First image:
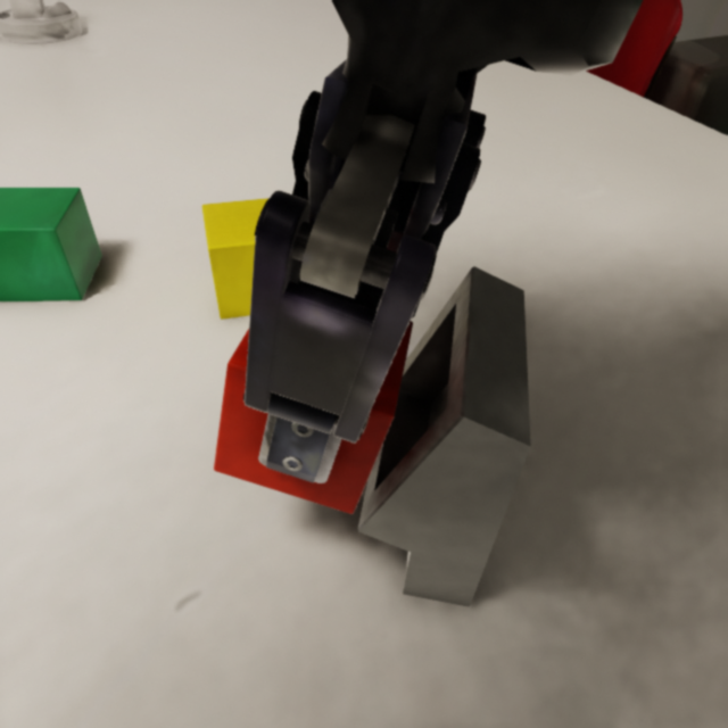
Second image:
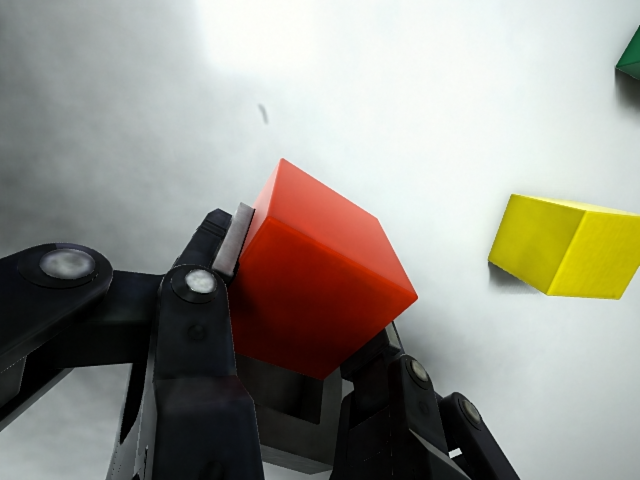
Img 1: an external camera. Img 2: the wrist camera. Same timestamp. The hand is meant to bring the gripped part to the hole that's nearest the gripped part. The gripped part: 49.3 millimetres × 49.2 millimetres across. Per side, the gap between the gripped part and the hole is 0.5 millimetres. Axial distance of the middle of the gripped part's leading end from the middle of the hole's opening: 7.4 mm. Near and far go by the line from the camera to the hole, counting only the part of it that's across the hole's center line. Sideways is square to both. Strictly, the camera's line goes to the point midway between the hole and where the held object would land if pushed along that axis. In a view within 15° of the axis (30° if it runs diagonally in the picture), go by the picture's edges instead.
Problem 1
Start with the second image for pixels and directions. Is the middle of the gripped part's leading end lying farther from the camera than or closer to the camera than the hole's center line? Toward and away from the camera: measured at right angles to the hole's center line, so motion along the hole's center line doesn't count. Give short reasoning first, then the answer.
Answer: The second image: leading end at (269, 307), hole at (275, 337)
The first image: leading end at (384, 416), hole at (415, 396)
Let g be the gap along the axis, d the offset away from the second image's camera, and s the offset to the right in the second image
s ≈ -10.2 mm
In the second image it looks 6.0 mm out along the axis: 0.56 g + 0.82 d + 0.06 s = 6.0
In the first image it looks 6.9 mm out along the axis: 0.97 g + 0.24 d + 0.09 s = 6.9
Solving: g = 7.3 mm, d = 3.1 mm
Answer: farther
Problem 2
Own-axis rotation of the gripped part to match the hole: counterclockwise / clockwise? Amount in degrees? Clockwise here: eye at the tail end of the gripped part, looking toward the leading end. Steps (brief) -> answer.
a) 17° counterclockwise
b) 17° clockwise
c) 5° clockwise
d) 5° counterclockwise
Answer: Across its leading end, its midline runs from (212, 283) to (319, 327)
Matched to the hole, that would run from (213, 280) to (319, 330)
So it's rolled about 5° counterclockwise
Answer: c
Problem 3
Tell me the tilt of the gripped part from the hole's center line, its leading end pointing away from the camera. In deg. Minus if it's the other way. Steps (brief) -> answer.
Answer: Leading end at (269, 307)
30 mm back along its center line: (309, 257)
If it were straight, that would be at (306, 265)
The difference has a component of 9.1 px farther from the camera
At about 1.82 px/mm, that's 9.1 / 1.82 = 5.0 mm
Its tail end leans asin(5.0 / 30) = 10° that way, so its leading end points closer to the camera
Answer: -10
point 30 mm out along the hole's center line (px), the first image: (336, 361)
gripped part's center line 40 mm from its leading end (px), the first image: (272, 380)
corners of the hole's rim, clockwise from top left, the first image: (456, 302), (446, 408), (374, 491), (394, 388)
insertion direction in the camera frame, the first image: [0.90, 0.40, 0.16]
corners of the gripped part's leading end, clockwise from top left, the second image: (227, 247), (316, 288), (323, 382), (188, 339)
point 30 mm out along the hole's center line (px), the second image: (312, 301)
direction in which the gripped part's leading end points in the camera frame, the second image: [-0.56, 0.71, 0.42]
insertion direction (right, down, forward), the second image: [-0.53, 0.63, 0.57]
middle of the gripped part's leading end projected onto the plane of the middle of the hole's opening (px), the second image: (262, 315)
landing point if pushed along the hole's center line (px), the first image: (403, 425)
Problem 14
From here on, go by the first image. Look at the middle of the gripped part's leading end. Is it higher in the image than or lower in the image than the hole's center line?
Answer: lower
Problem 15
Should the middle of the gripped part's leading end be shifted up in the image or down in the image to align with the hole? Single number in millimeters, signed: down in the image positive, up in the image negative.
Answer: -10.6
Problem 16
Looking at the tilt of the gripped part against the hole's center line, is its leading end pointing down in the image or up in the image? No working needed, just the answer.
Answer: up
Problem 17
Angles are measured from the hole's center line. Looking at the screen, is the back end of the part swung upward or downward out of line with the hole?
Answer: downward
